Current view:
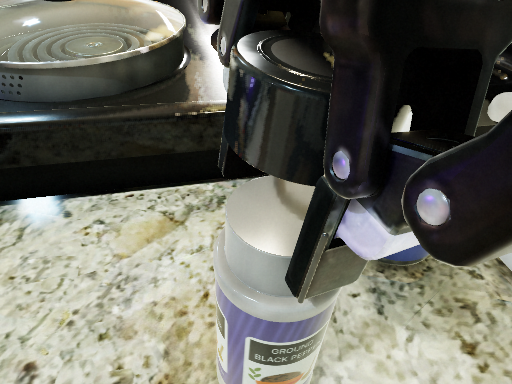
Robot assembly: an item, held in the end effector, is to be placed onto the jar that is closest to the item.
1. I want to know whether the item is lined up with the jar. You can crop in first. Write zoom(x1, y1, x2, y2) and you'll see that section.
zoom(160, 0, 470, 310)
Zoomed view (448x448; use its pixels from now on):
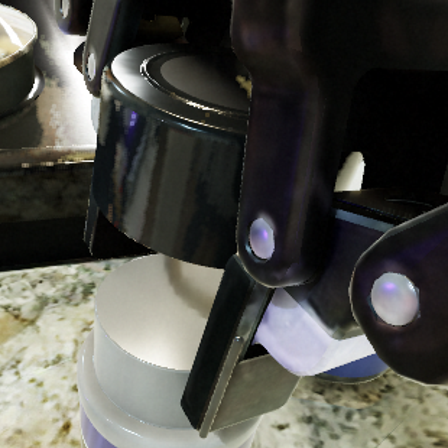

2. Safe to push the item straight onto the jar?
Not yet. Swing the item's tail end 4° left, pivoting on its lower end. Shift the item 2.4 mm left. Then push it straight on.
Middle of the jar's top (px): (182, 304)
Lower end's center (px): (211, 197)
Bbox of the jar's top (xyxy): [95, 252, 270, 371]
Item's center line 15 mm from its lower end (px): (230, 121)
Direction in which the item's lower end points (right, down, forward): [-0.13, 0.77, 0.62]
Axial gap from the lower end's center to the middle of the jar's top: 27.1 mm
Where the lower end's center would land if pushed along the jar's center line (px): (193, 304)
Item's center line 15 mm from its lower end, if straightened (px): (223, 120)
